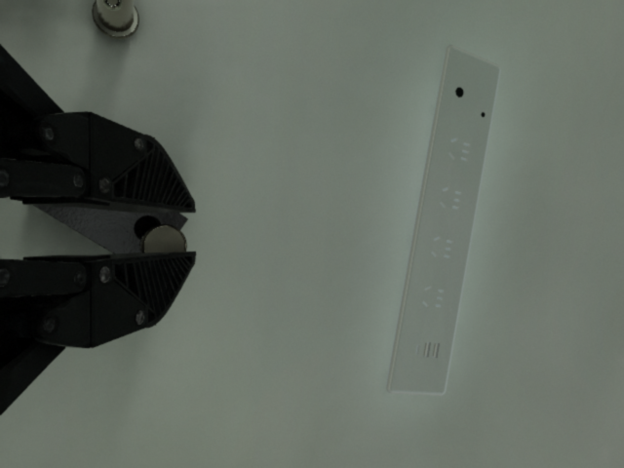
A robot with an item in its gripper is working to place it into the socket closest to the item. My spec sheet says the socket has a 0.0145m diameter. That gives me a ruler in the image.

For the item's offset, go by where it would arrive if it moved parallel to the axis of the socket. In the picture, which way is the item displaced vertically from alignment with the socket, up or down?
Down
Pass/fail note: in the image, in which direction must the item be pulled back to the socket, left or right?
Left
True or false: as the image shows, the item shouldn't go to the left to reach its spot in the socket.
False
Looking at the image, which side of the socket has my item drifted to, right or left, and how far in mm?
Right, 2.1 mm
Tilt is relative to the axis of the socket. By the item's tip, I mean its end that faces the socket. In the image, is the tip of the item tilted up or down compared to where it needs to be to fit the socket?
down
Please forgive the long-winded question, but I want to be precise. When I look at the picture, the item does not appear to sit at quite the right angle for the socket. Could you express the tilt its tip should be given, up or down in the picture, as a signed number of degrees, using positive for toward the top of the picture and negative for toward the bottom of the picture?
+3°
